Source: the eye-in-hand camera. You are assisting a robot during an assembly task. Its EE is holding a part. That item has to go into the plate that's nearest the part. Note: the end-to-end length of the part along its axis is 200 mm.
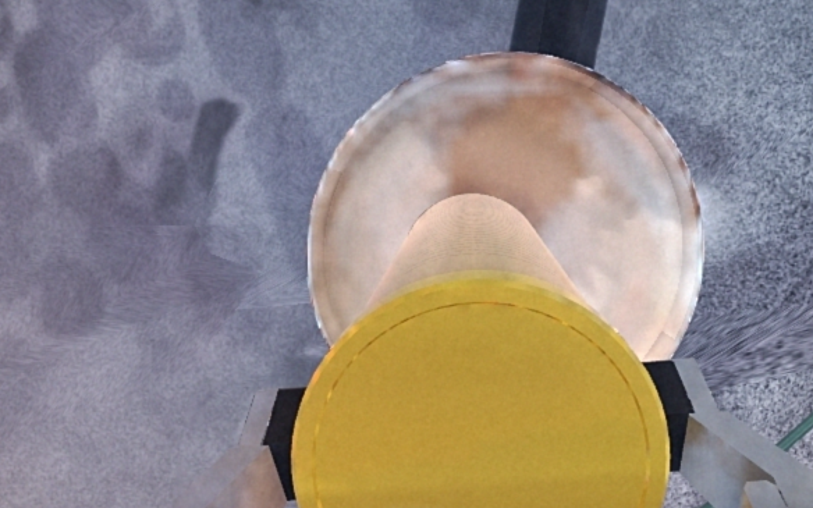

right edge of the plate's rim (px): [700, 254]
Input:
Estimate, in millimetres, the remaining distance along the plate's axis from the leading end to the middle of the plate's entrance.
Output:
Can't tell exactly when looking along the axis: probably 0 to 32 mm. A side view would help.
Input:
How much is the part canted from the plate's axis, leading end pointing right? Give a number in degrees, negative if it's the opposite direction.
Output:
1
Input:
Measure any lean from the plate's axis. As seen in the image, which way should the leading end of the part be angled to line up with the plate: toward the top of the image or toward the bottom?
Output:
bottom
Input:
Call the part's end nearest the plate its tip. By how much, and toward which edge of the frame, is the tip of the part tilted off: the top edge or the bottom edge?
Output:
3° toward the top edge
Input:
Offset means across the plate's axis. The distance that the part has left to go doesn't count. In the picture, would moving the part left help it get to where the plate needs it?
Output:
No
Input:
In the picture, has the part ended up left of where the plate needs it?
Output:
Yes
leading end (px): [472, 262]
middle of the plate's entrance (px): [505, 255]
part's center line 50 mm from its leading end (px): [473, 285]
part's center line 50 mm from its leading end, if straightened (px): [474, 279]
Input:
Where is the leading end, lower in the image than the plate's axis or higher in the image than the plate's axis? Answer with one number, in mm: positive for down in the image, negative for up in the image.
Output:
2.4
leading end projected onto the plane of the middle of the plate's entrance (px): [472, 260]
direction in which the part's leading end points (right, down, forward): [-0.01, -0.12, 0.99]
